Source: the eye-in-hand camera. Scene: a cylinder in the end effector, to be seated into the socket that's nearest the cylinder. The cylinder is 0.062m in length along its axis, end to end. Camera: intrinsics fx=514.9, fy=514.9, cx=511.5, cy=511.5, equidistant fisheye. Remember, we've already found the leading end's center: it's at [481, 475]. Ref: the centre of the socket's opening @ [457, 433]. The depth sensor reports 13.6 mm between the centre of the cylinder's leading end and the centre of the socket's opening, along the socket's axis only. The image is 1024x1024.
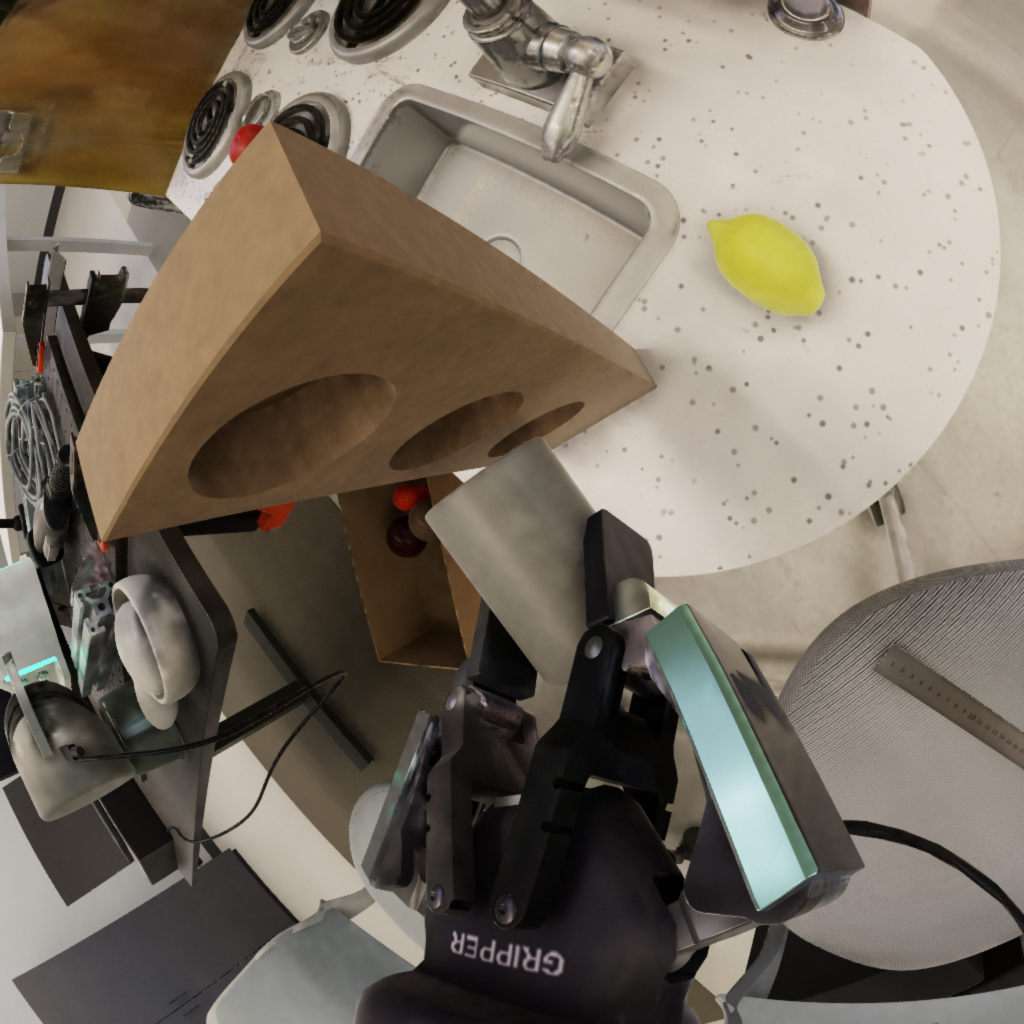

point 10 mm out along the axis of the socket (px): [473, 462]
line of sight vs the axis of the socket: 76.0°
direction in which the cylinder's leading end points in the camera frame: [-0.58, -0.81, -0.01]
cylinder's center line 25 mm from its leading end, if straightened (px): [521, 550]
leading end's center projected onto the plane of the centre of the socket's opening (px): [461, 436]
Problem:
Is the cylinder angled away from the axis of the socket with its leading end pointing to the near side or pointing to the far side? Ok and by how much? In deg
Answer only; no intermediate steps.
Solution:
3.5° to the near side
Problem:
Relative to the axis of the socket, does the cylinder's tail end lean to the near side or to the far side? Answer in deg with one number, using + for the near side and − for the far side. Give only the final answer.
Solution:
-3.5
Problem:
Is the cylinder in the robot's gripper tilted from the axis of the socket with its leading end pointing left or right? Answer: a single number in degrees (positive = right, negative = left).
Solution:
-7.9
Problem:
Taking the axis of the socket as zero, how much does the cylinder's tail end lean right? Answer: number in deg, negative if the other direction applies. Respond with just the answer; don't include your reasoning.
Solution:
7.9
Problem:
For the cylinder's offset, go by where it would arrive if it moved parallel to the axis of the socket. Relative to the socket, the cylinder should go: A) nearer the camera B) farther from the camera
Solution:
A
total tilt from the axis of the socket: 8.7°
